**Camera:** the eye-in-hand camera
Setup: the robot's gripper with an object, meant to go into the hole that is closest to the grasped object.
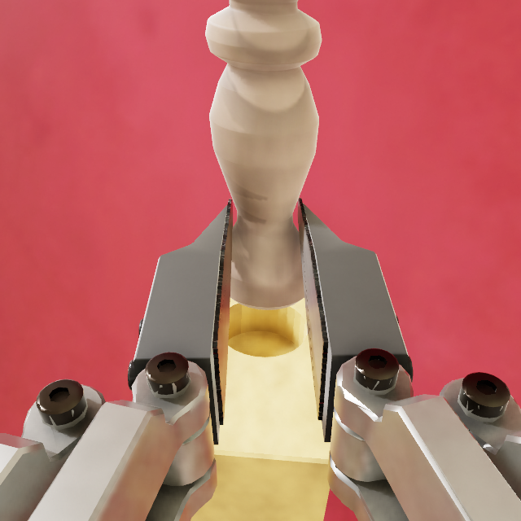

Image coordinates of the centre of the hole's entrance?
(262, 326)

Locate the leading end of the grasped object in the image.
(265, 287)

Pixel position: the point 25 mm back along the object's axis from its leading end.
(269, 199)

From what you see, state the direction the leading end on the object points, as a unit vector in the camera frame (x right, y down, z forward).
[-0.03, 0.82, 0.57]

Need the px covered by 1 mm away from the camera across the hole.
2.4

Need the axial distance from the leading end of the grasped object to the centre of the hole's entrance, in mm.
22.4

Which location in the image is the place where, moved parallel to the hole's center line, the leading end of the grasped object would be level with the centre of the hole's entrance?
(261, 349)

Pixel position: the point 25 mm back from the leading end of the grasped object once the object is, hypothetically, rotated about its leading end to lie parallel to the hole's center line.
(269, 201)

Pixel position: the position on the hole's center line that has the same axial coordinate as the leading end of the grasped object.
(265, 265)

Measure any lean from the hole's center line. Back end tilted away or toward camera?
away

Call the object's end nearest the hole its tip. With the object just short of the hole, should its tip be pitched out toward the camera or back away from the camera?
Back away from the camera

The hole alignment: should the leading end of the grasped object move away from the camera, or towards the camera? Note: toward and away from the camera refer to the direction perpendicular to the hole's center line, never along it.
away

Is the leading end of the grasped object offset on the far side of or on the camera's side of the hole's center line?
camera's side

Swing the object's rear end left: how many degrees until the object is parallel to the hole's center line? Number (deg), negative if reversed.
0

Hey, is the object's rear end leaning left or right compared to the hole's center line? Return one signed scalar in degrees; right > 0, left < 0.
0
